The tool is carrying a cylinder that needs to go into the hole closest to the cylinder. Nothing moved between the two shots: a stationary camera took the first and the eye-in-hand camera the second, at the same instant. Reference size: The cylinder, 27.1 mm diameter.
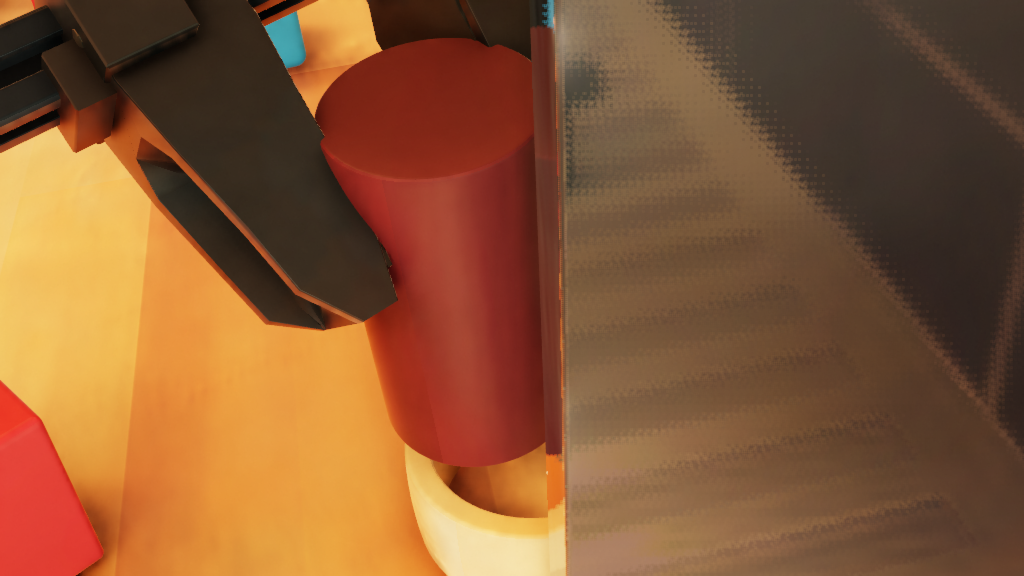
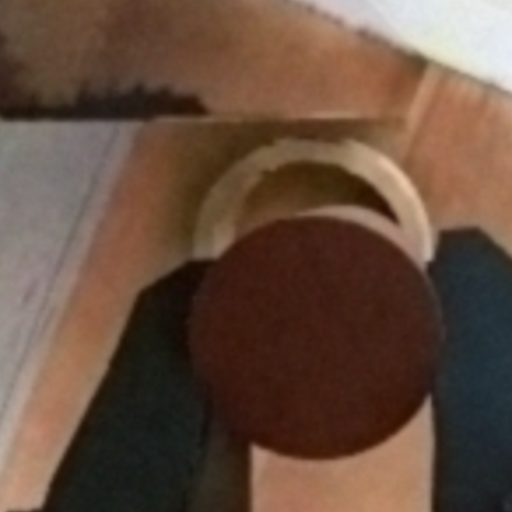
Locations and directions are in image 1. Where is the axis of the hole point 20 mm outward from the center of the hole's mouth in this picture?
[527, 328]
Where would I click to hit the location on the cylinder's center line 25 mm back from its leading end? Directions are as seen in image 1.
[459, 266]
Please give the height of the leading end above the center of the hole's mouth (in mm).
9.6
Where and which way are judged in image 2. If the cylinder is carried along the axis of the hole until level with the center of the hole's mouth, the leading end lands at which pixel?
[348, 277]
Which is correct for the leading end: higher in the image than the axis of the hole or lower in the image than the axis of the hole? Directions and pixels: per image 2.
Lower
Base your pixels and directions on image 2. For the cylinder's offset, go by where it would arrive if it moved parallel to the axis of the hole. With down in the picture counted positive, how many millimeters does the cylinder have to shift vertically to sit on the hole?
-3.5 mm
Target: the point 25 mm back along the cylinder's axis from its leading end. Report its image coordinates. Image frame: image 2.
[330, 309]
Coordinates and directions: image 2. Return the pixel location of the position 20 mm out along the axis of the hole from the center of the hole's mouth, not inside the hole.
[287, 279]
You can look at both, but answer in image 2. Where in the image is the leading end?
[341, 289]
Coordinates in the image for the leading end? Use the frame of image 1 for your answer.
[480, 391]
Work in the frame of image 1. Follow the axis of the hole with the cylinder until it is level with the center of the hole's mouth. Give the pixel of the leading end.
[488, 438]
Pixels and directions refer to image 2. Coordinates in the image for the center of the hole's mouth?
[307, 256]
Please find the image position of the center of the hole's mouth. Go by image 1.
[539, 430]
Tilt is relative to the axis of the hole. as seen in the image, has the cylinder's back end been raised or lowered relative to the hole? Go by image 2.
it's been raised.
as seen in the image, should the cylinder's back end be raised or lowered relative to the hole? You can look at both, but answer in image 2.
it should be lowered.
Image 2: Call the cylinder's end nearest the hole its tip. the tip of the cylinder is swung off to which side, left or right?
left
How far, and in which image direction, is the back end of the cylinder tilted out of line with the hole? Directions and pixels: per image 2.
3° to the right
